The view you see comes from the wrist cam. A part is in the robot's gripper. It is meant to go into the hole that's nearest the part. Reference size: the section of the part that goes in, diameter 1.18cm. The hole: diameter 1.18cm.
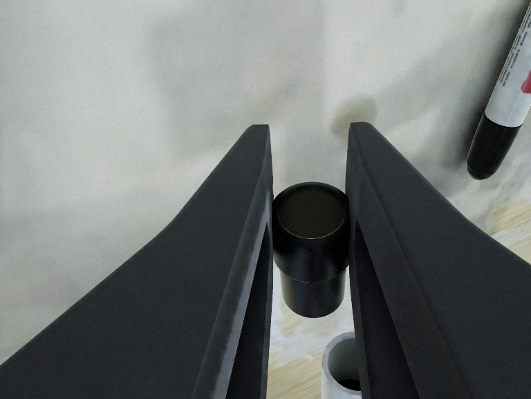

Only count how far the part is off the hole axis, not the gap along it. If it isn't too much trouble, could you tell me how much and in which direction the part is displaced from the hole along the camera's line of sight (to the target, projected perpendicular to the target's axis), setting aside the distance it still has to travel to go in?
4.5 mm away from the camera
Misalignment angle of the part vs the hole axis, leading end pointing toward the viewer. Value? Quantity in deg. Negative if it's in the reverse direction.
-4
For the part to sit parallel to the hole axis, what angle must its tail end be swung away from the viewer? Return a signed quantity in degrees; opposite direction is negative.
+4
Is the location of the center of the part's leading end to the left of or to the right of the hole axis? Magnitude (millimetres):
Left, 9.2 mm
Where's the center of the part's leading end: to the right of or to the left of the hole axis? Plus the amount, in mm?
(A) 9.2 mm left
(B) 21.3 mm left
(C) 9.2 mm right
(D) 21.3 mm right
A
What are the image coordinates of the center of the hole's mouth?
(357, 361)
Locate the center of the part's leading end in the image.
(313, 291)
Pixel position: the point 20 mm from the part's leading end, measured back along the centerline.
(311, 226)
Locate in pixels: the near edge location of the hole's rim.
(356, 390)
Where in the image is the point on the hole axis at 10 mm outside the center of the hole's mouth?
(360, 335)
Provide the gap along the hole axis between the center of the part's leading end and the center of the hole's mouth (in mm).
16.9 mm
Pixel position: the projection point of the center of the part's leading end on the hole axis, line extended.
(362, 315)
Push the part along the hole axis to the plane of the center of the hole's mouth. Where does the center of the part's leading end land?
(313, 338)
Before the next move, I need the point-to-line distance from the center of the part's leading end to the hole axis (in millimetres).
10.2 mm
